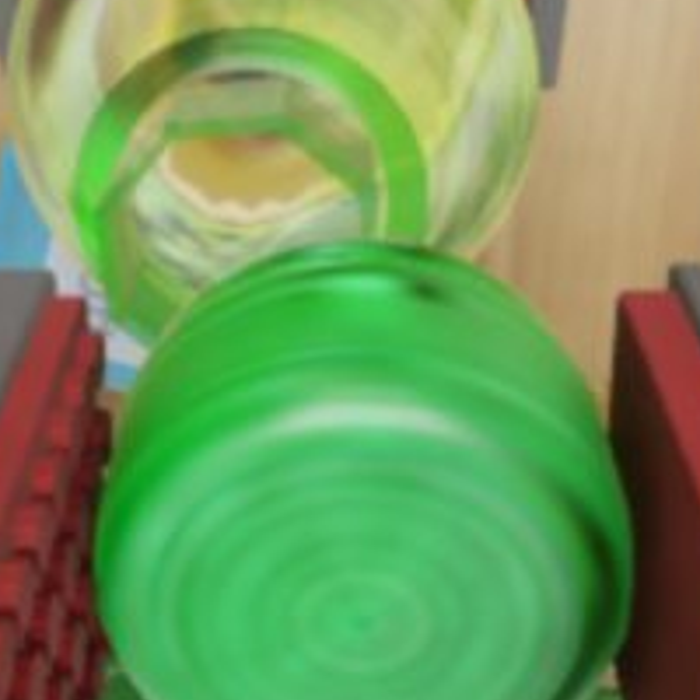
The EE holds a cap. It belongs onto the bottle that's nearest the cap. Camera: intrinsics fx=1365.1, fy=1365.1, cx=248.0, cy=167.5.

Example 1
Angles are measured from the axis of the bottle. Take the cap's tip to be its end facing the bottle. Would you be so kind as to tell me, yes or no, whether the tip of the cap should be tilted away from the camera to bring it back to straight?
Yes
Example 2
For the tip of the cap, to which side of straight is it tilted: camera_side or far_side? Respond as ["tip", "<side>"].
["tip", "camera_side"]
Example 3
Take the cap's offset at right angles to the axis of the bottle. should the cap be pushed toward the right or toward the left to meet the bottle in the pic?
toward the left
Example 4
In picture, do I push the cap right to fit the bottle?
No
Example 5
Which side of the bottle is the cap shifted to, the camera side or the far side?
The far side, 2 mm.
